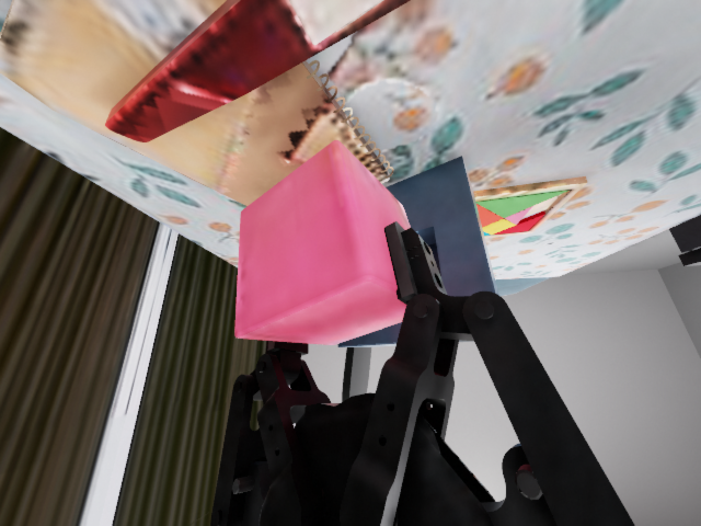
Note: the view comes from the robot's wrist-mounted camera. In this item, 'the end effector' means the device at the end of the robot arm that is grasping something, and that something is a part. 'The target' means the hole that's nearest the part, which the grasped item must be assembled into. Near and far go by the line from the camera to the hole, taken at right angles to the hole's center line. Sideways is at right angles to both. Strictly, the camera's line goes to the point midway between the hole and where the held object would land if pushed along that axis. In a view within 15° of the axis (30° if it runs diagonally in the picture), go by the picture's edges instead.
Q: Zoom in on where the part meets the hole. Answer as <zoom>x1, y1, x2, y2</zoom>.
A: <zoom>210, 160, 530, 480</zoom>
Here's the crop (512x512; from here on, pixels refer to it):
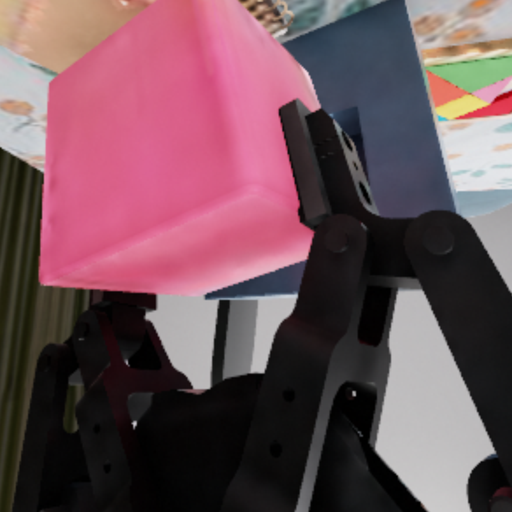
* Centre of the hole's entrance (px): [301, 181]
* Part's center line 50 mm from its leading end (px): [171, 140]
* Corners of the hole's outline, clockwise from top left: [242, 139], [357, 105], [379, 235], [249, 252]
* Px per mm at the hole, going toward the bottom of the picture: 1.8
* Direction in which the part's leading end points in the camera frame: [0.56, 0.31, 0.77]
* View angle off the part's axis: 35°
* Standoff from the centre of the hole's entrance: 71 mm
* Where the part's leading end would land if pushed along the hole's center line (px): [317, 214]
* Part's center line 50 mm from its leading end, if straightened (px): [172, 146]

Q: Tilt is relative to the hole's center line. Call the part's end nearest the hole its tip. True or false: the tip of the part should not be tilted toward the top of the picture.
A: False

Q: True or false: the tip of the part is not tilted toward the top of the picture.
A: True

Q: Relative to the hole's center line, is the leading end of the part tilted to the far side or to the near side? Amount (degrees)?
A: Near side, 2°

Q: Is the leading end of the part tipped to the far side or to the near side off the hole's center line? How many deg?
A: Near side, 2°

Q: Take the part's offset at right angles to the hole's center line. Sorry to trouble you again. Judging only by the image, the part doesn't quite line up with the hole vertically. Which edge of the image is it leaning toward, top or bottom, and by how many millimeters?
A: Bottom, 12 mm

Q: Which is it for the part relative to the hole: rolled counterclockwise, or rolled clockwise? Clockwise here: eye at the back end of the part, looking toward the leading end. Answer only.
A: Counterclockwise

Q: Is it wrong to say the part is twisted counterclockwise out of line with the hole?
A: No

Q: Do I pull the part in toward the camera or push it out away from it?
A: Push it out away from the camera, 18 mm.

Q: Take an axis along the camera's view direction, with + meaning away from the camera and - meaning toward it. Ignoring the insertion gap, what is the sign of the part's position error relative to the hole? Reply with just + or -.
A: -
